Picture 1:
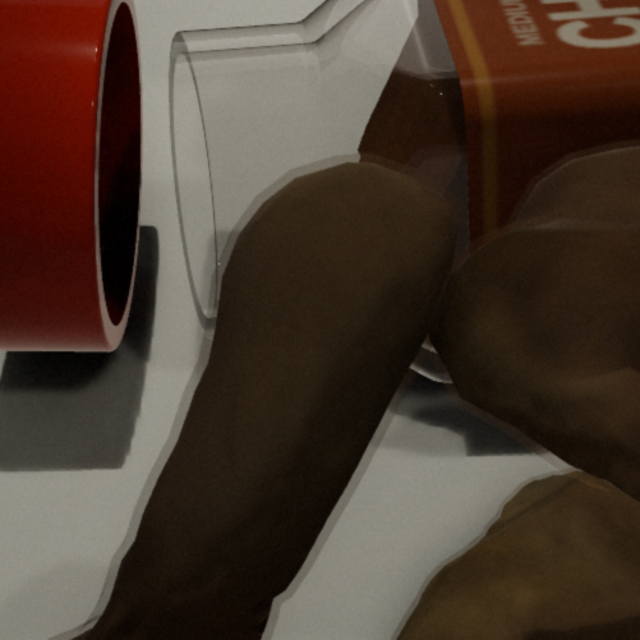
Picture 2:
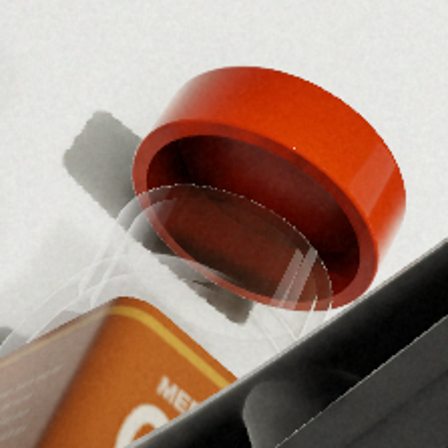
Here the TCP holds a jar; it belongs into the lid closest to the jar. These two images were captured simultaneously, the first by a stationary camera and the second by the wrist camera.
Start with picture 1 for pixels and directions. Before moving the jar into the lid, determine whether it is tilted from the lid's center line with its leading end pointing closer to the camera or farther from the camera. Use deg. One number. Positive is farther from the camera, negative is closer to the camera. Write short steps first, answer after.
If it were straight, the jar would be seen about 87° from end-on
It's seen about 84° from end-on
Its back end leans 87 - 84 = 3° closer to the camera, so its leading end points farther from the camera
Answer: 3
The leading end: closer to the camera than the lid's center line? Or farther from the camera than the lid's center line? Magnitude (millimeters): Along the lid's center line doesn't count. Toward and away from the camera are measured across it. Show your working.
Picture 1: leading end at (194, 185), lid at (120, 163)
Picture 2: leading end at (220, 270), lid at (251, 222)
Let g be the gap along the axis, d the offset away from picture 1's camera, and s the offset downward in picture 1
s ≈ 2.5 mm
In picture 1 it looks 8.7 mm out along the axis: 0.99 g + 0.12 d = 8.7
In picture 2 it looks -0.2 mm across the axis (right is positive): 0.56 d - 0.83 s = -0.2
Solving: g = 8.4 mm, d = 3.3 mm
Answer: Farther, 3.3 mm
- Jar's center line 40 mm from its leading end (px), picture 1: (509, 153)
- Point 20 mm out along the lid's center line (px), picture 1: (290, 167)
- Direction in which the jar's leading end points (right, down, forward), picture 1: [-0.98, 0.10, -0.16]
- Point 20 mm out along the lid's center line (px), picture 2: (196, 314)
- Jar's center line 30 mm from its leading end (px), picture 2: (153, 411)
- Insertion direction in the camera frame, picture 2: [0.47, -0.79, 0.39]
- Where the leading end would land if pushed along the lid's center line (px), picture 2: (242, 234)
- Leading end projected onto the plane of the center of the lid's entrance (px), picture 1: (123, 183)
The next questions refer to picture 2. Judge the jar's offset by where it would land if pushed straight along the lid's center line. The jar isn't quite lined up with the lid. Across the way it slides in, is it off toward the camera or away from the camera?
away
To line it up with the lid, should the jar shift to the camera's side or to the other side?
the camera's side
